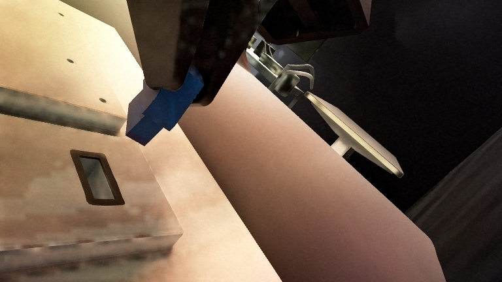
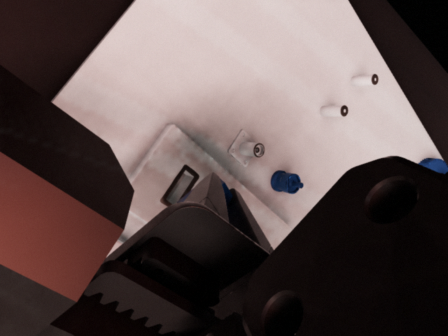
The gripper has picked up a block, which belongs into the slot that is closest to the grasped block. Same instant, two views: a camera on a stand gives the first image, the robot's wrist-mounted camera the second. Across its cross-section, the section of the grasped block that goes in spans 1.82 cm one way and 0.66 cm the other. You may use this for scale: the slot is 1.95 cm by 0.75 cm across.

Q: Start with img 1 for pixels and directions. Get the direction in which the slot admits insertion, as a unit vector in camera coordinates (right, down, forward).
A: [-0.62, 0.74, 0.28]
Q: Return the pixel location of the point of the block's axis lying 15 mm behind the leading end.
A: (167, 92)
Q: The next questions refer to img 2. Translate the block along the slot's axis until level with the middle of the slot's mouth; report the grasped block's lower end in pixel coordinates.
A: (174, 189)
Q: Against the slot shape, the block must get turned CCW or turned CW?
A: CCW
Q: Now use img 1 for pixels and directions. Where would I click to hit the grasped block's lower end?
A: (136, 123)
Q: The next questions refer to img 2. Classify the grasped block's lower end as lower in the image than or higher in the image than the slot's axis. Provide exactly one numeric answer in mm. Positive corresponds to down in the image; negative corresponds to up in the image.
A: 1.7
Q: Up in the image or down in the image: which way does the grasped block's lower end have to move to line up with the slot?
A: up
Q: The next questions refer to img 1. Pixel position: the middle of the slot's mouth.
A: (97, 176)
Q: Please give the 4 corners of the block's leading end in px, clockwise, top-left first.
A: (128, 103), (145, 114), (144, 146), (125, 135)
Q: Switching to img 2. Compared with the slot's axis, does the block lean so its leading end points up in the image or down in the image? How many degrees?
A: 8.1° down
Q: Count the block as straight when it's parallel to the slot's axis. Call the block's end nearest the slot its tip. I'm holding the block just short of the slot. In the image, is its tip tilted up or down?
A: Down
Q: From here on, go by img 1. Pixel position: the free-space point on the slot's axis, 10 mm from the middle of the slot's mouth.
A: (112, 154)
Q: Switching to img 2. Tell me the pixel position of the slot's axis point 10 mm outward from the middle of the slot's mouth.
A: (189, 191)
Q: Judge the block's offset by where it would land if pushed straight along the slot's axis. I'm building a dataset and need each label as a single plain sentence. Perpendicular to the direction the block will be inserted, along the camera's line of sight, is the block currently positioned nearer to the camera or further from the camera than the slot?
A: It is positioned nearer to the camera.
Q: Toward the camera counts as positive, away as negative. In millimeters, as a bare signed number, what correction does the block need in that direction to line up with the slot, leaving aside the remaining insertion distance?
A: -3.5
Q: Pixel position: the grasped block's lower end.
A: (194, 196)
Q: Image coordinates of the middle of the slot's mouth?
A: (180, 188)
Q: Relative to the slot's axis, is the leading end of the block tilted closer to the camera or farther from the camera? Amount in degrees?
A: 4.1° farther
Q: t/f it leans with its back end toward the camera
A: true
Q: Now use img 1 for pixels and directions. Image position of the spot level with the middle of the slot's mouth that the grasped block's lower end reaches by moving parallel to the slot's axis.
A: (103, 171)
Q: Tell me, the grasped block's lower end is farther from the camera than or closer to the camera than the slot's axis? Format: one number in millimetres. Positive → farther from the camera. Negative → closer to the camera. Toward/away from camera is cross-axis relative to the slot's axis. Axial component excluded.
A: 3.8
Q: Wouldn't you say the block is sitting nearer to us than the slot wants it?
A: No
